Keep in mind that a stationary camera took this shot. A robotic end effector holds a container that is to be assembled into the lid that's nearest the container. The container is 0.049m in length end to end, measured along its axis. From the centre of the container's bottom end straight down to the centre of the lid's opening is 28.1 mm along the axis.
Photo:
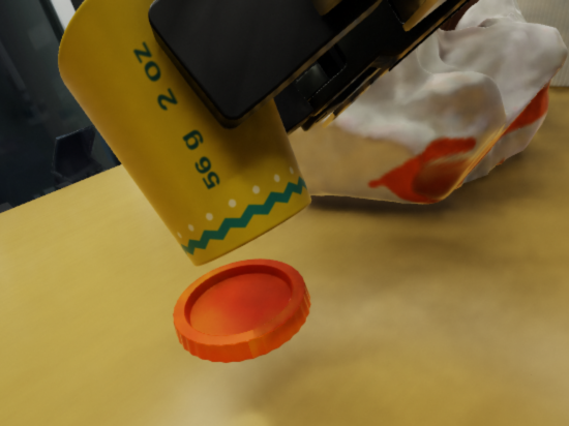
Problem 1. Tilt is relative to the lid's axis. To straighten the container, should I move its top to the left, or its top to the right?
Top to the right

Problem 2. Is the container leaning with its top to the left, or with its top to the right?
Top to the left

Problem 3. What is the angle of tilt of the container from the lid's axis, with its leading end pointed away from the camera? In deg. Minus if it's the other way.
-21

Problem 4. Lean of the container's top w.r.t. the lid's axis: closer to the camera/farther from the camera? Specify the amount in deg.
farther, 21°

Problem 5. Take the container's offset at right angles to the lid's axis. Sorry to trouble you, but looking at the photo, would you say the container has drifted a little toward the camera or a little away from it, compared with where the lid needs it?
toward

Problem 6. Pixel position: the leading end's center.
(252, 234)

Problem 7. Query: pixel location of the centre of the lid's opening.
(237, 295)

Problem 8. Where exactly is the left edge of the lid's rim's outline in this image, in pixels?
(184, 310)

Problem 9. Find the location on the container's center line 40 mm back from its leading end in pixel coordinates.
(169, 81)

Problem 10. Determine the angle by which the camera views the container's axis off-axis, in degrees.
86°

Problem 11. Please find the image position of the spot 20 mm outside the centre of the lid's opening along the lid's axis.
(221, 246)

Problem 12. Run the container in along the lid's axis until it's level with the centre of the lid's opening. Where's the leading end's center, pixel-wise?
(272, 313)
